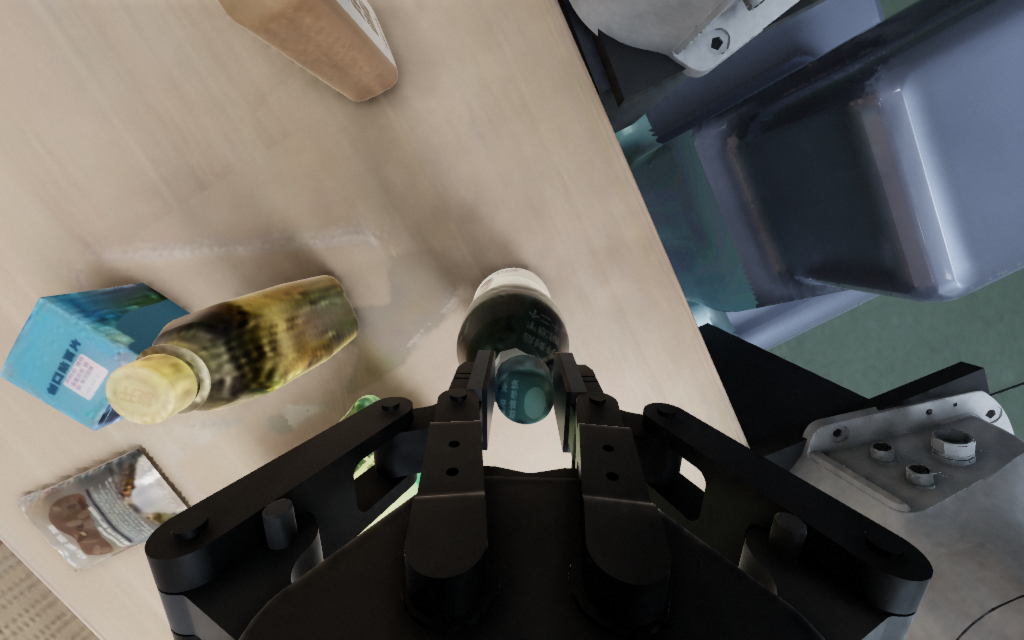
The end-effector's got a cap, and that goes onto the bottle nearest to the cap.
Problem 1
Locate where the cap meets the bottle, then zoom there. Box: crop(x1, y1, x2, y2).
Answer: crop(460, 320, 570, 430)
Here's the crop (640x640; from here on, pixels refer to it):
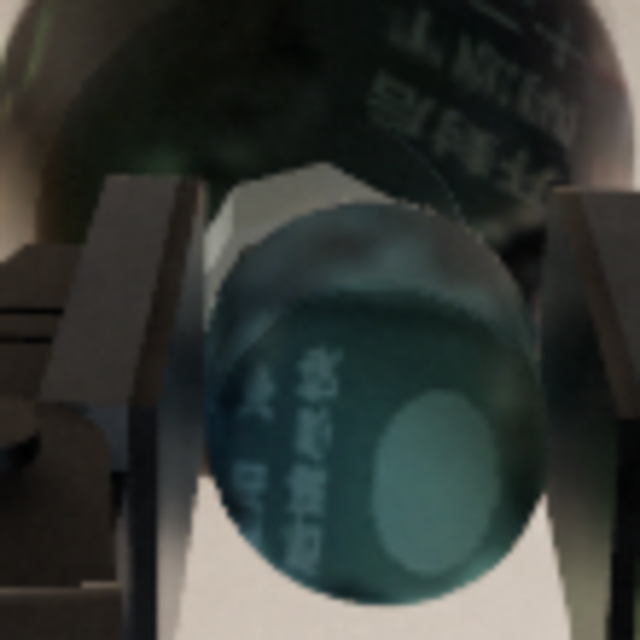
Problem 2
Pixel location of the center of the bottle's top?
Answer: [310, 328]
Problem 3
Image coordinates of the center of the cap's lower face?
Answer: [371, 353]
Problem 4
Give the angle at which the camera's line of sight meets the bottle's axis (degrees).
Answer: 22
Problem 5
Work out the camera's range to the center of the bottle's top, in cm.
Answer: 17.6 cm
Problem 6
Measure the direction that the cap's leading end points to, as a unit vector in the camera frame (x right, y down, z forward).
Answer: [0.00, -0.30, 0.95]
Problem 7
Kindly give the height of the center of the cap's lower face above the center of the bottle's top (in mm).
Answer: 13.9
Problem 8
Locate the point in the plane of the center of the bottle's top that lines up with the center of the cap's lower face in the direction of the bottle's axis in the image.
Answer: [365, 284]
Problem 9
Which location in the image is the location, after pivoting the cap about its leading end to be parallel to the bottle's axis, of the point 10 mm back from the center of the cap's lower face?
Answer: [376, 411]
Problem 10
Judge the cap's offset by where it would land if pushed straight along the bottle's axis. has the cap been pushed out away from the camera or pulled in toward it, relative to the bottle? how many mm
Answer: pulled in toward the camera, 3.4 mm
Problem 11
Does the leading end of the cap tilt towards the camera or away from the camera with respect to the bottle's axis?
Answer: towards
